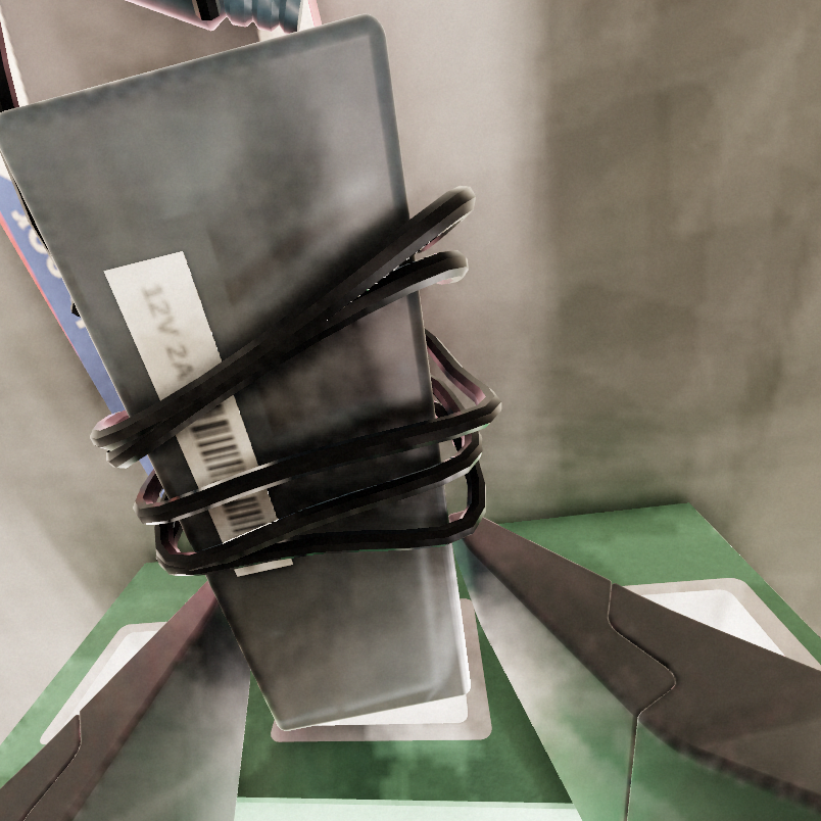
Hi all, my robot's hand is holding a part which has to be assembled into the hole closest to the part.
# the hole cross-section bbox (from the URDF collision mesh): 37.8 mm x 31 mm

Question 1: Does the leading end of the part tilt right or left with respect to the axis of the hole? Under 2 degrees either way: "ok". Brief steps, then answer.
Leading end at [367, 654]
50 mm back along its center line: [306, 440]
If it were straight, that would be at [303, 443]
The difference has a component of 4.0 px right
At about 6.28 px/mm, that's 4.0 / 6.28 = 0.6 mm
Its back end leans asin(0.6 / 50) = 1° that way, so its leading end points left
Final answer: ok

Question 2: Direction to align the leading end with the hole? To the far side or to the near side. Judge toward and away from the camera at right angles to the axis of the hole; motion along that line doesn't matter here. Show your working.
Leading end at [367, 654], hole at [380, 662]
Gap along the axis ≈ 10.3 mm
Pushed straight in, it lands at [377, 685]
Its miss has a component of 20.6 px to the near side
Scale that way ≈ 3.59 px/mm
Offset = 20.6 / 3.59 = 5.7 mm
Final answer: Far side

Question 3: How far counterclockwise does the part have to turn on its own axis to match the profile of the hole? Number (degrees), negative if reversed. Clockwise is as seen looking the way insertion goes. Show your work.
Across its leading end, its midline runs from [284, 671] to [452, 637]
Matched to the hole, that would run from [287, 658] to [455, 650]
So it's rolled about 11° counterclockwise
Final answer: -11

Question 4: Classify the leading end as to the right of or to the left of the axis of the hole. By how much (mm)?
Left, 2.3 mm

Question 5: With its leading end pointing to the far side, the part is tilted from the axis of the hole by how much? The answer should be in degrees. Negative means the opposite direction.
-1

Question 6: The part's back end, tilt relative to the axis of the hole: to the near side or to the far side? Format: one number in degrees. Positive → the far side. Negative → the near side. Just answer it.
1

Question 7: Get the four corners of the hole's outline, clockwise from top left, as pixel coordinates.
[317, 619], [456, 608], [468, 722], [290, 725]

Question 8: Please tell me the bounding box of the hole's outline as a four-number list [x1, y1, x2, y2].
[290, 608, 468, 725]

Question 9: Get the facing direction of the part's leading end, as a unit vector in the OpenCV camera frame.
[0.21, 0.85, 0.48]
